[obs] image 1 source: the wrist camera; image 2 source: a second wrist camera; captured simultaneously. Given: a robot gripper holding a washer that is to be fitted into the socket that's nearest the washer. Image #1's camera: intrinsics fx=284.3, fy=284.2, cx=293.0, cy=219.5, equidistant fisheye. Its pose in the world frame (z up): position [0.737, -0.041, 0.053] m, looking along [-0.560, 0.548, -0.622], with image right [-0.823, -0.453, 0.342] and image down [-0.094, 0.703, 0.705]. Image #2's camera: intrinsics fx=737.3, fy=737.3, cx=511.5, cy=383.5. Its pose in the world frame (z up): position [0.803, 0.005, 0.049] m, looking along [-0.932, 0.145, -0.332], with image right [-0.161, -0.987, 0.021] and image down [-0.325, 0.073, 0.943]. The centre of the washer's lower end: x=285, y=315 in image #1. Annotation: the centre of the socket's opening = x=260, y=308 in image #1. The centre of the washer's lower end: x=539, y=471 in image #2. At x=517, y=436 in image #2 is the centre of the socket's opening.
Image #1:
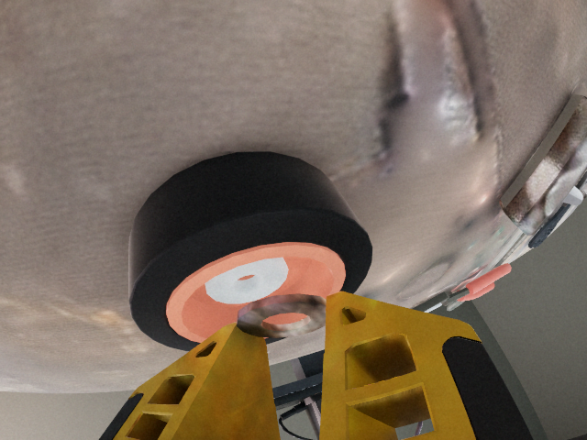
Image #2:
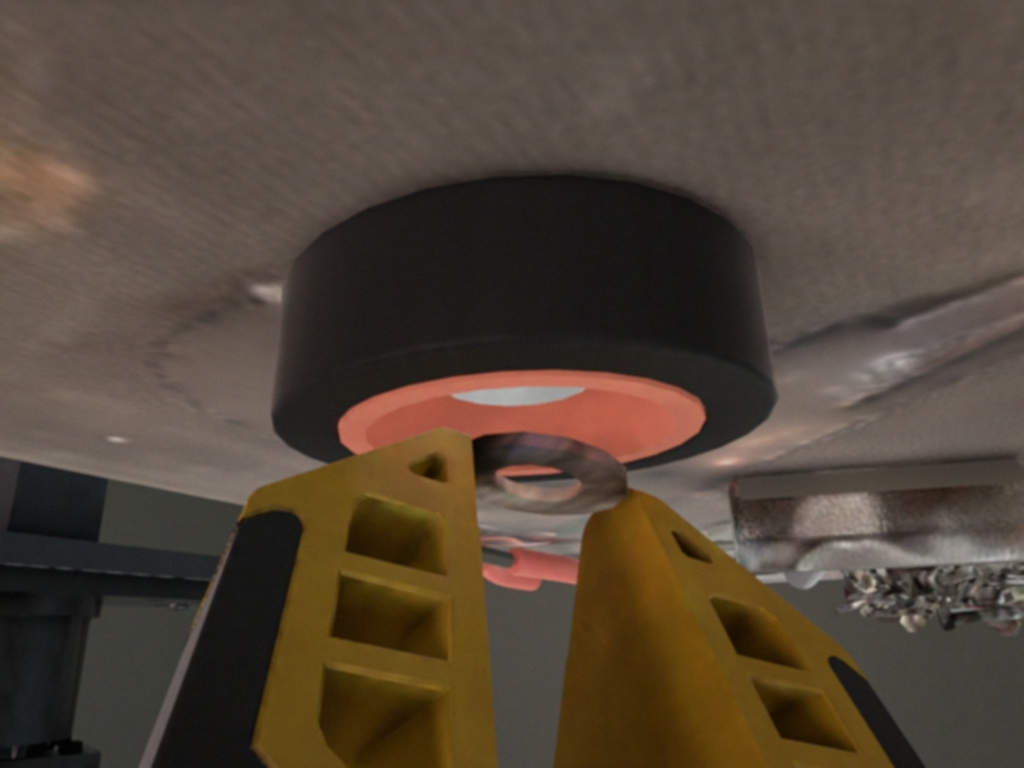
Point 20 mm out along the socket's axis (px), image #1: x=284, y=376
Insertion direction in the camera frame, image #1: [-0.34, -0.70, 0.62]
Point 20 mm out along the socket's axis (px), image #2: x=521, y=579
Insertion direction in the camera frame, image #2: [-0.02, -0.94, 0.33]
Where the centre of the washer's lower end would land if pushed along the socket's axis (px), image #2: x=538, y=444
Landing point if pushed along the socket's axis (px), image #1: x=280, y=302
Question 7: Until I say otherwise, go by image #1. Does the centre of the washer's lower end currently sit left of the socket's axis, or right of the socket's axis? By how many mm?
Right, 6 mm
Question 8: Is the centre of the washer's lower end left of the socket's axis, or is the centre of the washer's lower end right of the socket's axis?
Right
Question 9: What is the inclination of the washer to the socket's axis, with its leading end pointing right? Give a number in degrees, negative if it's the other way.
13
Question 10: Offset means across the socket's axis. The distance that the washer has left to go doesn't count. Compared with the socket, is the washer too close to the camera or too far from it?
Too far
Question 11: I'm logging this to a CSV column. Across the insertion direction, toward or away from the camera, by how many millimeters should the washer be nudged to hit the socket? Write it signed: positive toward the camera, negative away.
1
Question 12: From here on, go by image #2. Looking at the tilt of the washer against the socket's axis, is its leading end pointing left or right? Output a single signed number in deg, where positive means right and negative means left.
8
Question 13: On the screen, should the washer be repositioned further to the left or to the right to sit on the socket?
It should be repositioned further to the left.
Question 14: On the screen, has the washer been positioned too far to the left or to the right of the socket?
It has been positioned too far to the right.
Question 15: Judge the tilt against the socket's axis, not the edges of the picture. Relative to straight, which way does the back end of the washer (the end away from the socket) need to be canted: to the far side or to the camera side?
Far side
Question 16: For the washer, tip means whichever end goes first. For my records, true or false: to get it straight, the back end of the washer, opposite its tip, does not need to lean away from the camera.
False
